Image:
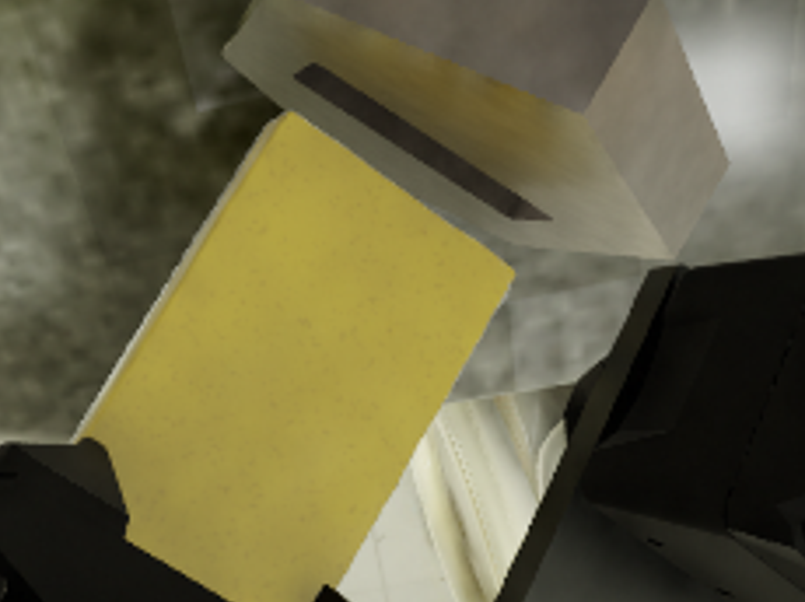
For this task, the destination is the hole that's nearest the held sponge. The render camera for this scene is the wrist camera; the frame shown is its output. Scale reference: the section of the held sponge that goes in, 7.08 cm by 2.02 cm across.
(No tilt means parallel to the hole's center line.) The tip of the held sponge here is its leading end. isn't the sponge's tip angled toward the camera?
no
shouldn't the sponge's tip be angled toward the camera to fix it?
yes
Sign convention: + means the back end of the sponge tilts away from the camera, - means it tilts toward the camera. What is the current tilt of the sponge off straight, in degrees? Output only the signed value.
-6
